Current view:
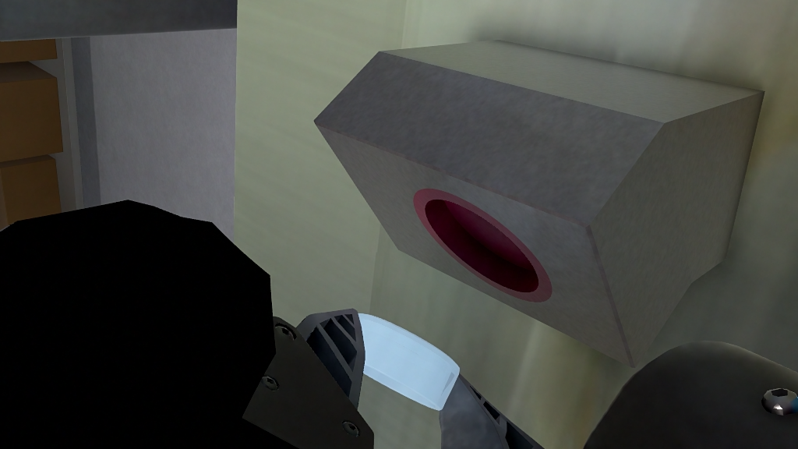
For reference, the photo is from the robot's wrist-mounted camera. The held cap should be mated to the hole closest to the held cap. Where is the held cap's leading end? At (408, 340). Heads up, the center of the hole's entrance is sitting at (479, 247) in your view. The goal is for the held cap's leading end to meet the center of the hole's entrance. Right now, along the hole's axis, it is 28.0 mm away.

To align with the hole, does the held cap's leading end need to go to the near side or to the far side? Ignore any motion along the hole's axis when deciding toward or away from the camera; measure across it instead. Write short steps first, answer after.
Leading end at (408, 340), hole at (479, 247)
Gap along the axis ≈ 28.0 mm
Pushed straight in, it lands at (469, 263)
Its miss has a component of 19.2 px to the far side
Scale that way ≈ 1.18 px/mm
Offset = 19.2 / 1.18 = 16.3 mm
=> Near side
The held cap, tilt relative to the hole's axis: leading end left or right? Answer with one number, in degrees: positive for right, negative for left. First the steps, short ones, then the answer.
Leading end at (408, 340)
10 mm back along its center line: (391, 373)
If it were straight, that would be at (385, 369)
The difference has a component of 6.8 px right
At about 3.75 px/mm, that's 6.8 / 3.75 = 1.8 mm
Its back end leans asin(1.8 / 10) = 10° that way, so its leading end points left
=> -10
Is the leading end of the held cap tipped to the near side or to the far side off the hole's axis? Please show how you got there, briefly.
If it were straight, the held cap would be seen about 80° from end-on
It's seen about 82° from end-on
Its back end leans 82 - 80 = 2° to the far side, so its leading end points to the near side
=> Near side
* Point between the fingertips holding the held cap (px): (400, 345)
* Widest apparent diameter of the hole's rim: 139 px
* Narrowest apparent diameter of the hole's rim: 46 px
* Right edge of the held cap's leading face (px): (460, 368)
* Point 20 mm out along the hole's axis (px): (433, 305)
